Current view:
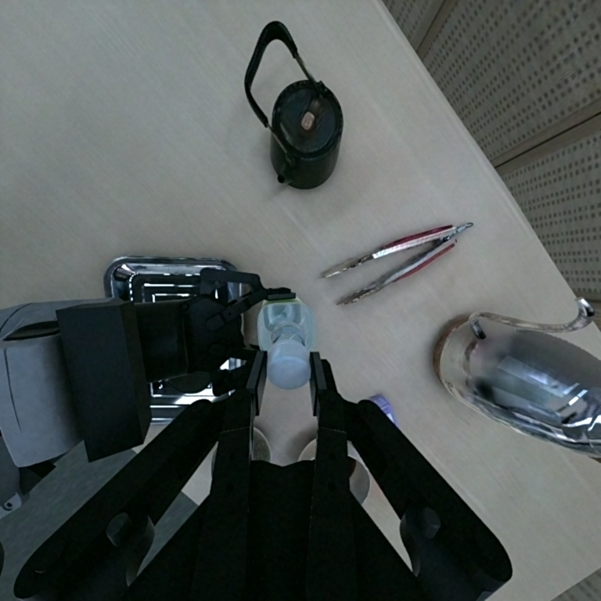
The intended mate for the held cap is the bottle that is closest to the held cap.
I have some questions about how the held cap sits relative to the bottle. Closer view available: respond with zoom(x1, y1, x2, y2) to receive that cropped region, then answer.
zoom(220, 320, 320, 420)
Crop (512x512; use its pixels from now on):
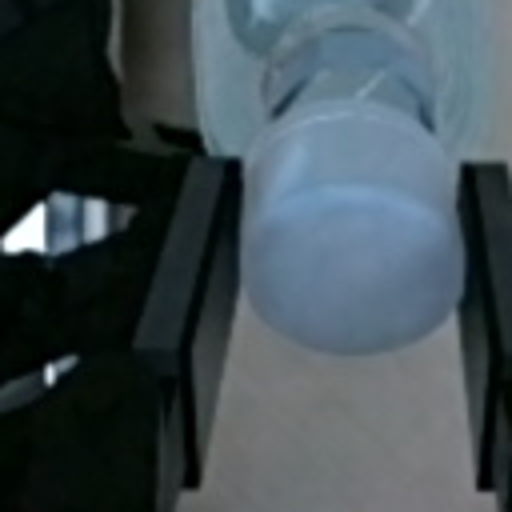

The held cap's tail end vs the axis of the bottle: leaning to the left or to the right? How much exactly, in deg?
left, 1 deg

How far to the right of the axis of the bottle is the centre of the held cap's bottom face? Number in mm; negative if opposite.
-0.8

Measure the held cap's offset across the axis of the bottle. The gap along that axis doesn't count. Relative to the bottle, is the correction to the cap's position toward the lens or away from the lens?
Toward the lens

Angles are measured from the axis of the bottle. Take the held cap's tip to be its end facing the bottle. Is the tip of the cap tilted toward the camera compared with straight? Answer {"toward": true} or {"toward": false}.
{"toward": true}

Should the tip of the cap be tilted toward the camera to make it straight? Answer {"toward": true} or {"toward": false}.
{"toward": false}
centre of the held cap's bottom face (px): x=347, y=181
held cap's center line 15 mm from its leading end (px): x=343, y=254
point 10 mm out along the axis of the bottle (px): x=353, y=163
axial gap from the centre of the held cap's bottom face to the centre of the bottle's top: 5.7 mm
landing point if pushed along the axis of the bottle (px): x=347, y=166
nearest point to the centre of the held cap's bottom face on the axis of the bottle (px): x=353, y=152
